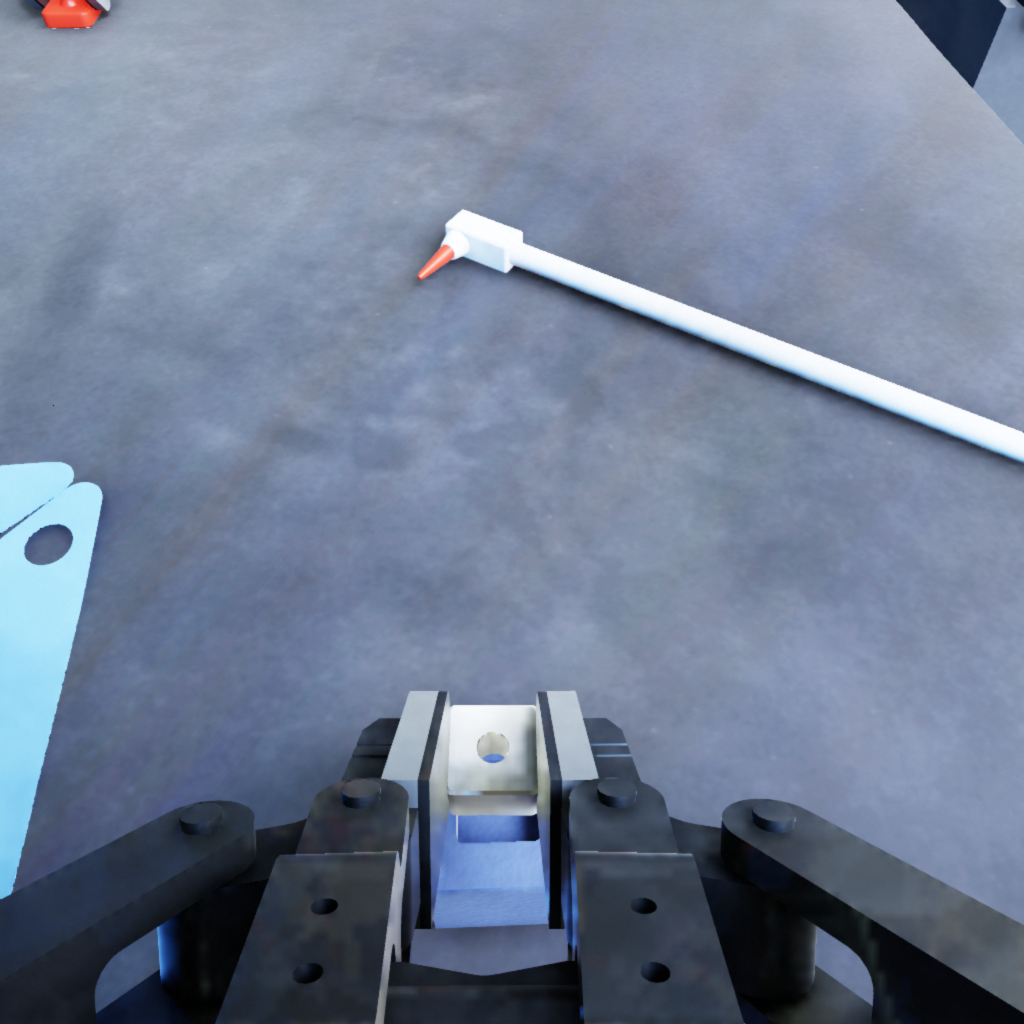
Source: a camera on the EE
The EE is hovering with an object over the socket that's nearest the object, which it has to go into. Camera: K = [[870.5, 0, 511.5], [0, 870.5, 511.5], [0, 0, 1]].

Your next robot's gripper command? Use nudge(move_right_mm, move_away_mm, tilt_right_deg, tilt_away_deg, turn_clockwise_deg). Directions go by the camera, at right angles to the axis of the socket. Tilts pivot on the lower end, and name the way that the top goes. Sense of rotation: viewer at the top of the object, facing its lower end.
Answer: nudge(0.5, 2.9, 0, 1, -2)

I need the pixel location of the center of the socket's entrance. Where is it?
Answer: (497, 799)

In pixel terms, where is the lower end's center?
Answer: (494, 771)

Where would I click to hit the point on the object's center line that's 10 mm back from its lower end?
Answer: (493, 751)

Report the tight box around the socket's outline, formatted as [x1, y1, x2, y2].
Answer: [456, 758, 541, 843]

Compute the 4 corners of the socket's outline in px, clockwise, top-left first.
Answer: (456, 761), (536, 758), (541, 840), (456, 843)

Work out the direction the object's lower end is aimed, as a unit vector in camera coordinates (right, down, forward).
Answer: [0.00, 0.60, 0.80]

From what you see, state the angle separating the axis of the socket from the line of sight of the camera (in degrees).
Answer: 20 degrees

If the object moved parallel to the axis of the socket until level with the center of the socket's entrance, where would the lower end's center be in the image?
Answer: (495, 814)

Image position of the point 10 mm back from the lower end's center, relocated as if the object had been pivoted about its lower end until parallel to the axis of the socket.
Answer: (493, 750)
